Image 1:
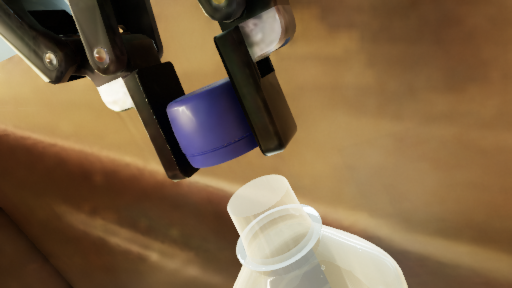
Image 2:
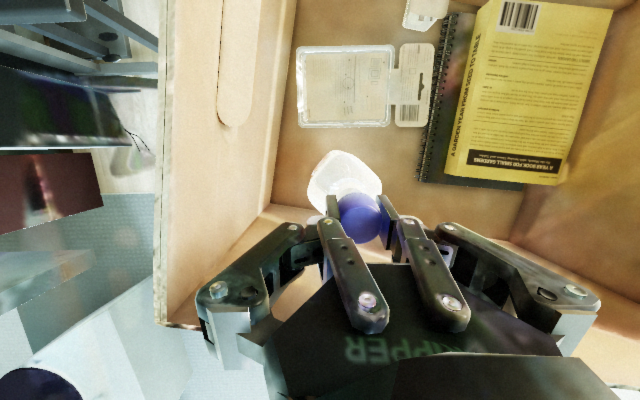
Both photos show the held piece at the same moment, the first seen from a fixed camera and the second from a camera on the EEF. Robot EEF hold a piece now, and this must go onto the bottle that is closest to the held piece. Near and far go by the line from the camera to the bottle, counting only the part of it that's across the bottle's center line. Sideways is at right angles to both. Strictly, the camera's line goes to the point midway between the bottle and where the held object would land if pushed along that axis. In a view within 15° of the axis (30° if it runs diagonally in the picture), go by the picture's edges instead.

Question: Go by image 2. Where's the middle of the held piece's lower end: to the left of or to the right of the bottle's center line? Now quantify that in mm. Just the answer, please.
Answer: 0 mm
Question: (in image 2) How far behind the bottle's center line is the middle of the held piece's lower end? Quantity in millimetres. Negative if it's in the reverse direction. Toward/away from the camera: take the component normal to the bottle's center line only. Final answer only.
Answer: +2
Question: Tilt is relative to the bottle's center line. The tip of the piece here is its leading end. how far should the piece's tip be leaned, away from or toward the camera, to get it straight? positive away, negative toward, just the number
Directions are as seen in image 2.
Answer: +8.8°
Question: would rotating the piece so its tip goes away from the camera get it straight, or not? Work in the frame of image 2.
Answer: yes
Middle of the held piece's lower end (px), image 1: (232, 148)
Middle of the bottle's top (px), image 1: (257, 194)
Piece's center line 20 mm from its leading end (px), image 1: (208, 92)
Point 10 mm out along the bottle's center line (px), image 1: (244, 171)
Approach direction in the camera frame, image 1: [0.41, 0.83, 0.37]
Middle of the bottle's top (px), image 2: (350, 202)
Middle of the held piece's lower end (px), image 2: (355, 210)
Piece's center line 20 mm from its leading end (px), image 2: (359, 224)
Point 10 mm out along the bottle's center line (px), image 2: (352, 205)
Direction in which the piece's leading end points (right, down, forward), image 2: [-0.01, -0.38, 0.92]
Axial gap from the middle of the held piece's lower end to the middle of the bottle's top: 19 mm
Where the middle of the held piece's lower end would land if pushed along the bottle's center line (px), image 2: (351, 204)
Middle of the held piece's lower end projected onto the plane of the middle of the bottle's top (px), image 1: (255, 192)
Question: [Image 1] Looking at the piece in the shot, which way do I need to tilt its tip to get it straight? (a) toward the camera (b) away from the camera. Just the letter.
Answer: b
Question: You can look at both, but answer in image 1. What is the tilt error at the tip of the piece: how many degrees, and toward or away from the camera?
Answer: 8.8° toward the camera
